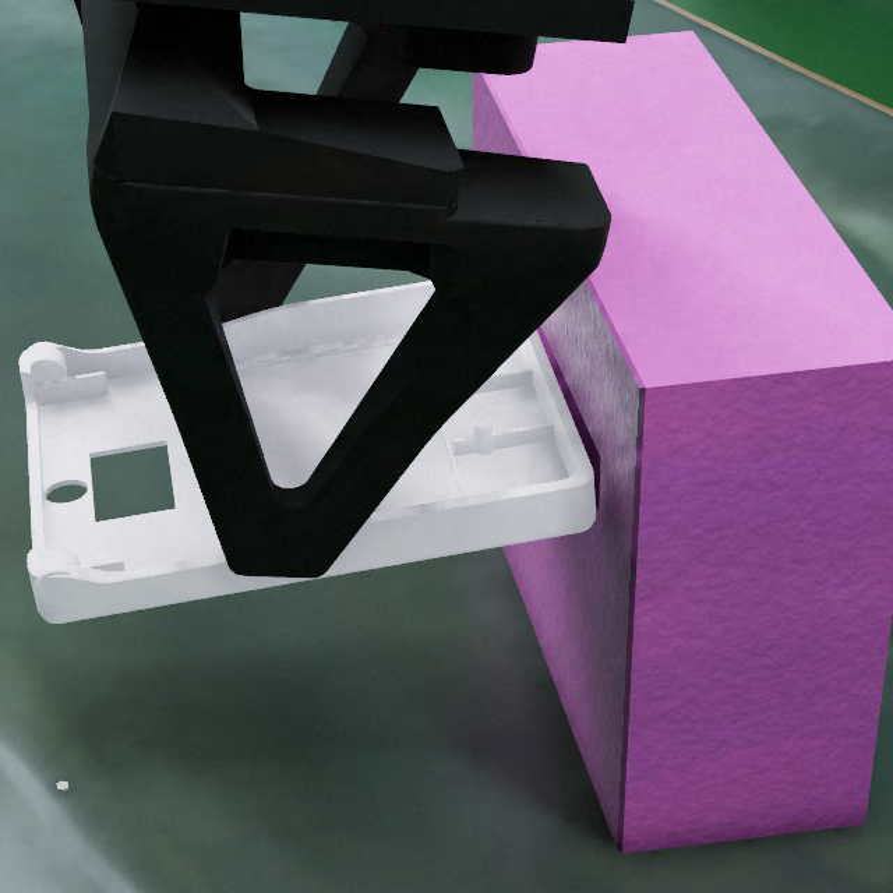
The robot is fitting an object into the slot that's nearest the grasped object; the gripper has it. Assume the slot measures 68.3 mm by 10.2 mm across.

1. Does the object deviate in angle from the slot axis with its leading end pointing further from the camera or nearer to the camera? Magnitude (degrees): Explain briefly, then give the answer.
If it were straight, the object would be seen about 78° from end-on
It's seen about 82° from end-on
Its tail end leans 82 - 78 = 4° further from the camera, so its leading end points nearer to the camera
So: 4° nearer

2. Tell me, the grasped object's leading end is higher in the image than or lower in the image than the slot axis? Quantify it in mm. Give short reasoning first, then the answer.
Leading end at (553, 389), slot at (549, 372)
Gap along the axis ≈ 0.9 mm
Pushed straight in, it lands at (559, 389)
Its miss has a component of 17.9 px toward the bottom of the picture
Scale that way ≈ 6.0 px/mm
Offset = 17.9 / 6.0 = 3.0 mm
So: 3.0 mm lower

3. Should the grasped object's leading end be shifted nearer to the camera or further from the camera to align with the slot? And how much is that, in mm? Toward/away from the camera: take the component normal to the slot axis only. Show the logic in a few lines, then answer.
Leading end at (553, 389), slot at (549, 372)
Gap along the axis ≈ 0.9 mm
Pushed straight in, it lands at (559, 389)
Its miss has a component of 7.7 px nearer to the camera
Scale that way ≈ 1.24 px/mm
Offset = 7.7 / 1.24 = 6.2 mm
So: 6.2 mm further

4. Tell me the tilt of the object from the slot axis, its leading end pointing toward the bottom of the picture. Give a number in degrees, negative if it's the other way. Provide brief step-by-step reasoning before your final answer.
Leading end at (553, 389)
50 mm back along its center line: (254, 440)
If it were straight, that would be at (252, 422)
The difference has a component of 17.5 px toward the bottom of the picture
At about 6.15 px/mm, that's 17.5 / 6.15 = 2.8 mm
Its tail end leans asin(2.8 / 50) = 3° that way, so its leading end points toward the top of the picture
So: -3
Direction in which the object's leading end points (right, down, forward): [0.98, -0.17, 0.10]
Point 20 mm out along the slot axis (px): (432, 384)
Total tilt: 5°
